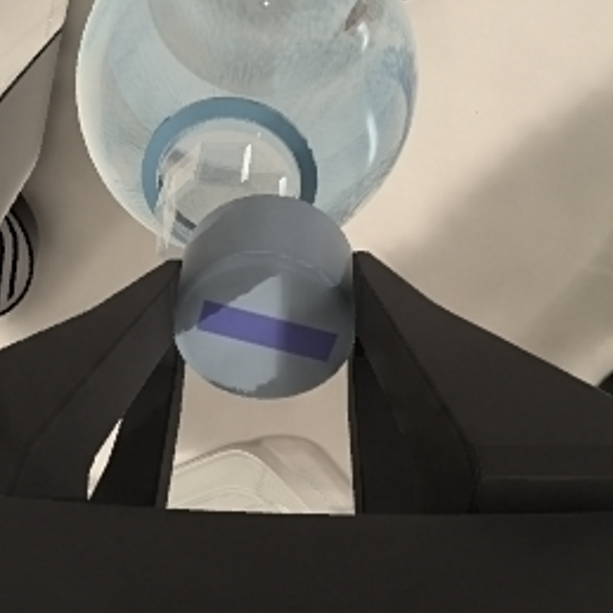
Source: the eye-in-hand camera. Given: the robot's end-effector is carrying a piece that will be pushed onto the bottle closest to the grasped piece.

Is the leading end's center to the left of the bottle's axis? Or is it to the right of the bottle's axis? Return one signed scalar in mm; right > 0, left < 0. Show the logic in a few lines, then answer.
Leading end at [268, 270], bottle at [218, 235]
Gap along the axis ≈ 2.9 mm
Pushed straight on, it lands at [269, 261]
Its miss has a component of 53.2 px right
Scale that way ≈ 5.99 px/mm
Offset = 53.2 / 5.99 = 8.9 mm
Final answer: 8.9
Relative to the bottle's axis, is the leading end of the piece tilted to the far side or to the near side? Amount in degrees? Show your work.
If it were straight, the piece would be seen about 34° from end-on
It's seen about 33° from end-on
Its tail end leans 34 - 33 = 1° to the near side, so its leading end points to the far side
Final answer: 1° to the far side
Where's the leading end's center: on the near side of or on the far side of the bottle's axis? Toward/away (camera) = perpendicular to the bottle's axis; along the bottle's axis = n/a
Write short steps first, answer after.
Leading end at [268, 270], bottle at [218, 235]
Gap along the axis ≈ 2.9 mm
Pushed straight on, it lands at [269, 261]
Its miss has a component of 19.7 px to the far side
Scale that way ≈ 5.03 px/mm
Offset = 19.7 / 5.03 = 3.9 mm
Final answer: far side
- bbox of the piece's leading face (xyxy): [183, 194, 354, 338]
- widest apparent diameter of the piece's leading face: 171 px
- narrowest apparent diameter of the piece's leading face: 144 px
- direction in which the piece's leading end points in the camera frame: [0.04, -0.58, 0.81]
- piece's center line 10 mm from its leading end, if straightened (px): [265, 306]
